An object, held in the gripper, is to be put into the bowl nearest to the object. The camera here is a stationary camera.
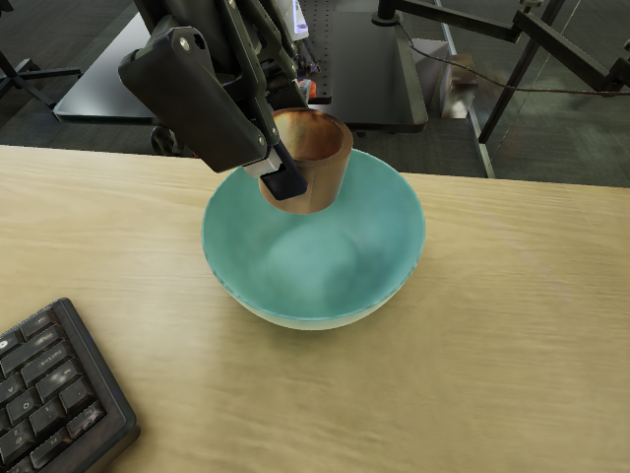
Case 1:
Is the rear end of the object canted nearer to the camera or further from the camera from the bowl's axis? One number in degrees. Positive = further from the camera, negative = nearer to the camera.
+2.0

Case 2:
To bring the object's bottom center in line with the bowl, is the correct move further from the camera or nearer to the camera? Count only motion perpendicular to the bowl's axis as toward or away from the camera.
Nearer

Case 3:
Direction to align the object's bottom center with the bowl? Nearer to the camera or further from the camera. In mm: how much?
Nearer, 9.2 mm

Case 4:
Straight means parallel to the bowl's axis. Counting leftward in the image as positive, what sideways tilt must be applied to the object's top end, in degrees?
5.8°
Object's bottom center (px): [299, 186]
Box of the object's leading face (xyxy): [259, 160, 338, 215]
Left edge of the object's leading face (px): [259, 183]
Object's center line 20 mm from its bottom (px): [301, 164]
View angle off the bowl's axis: 39.8°
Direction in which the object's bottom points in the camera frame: [-0.10, 0.62, 0.78]
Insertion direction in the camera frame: [0.00, 0.59, 0.81]
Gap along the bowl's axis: 22.1 mm
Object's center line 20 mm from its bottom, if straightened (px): [298, 165]
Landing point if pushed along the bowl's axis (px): [300, 206]
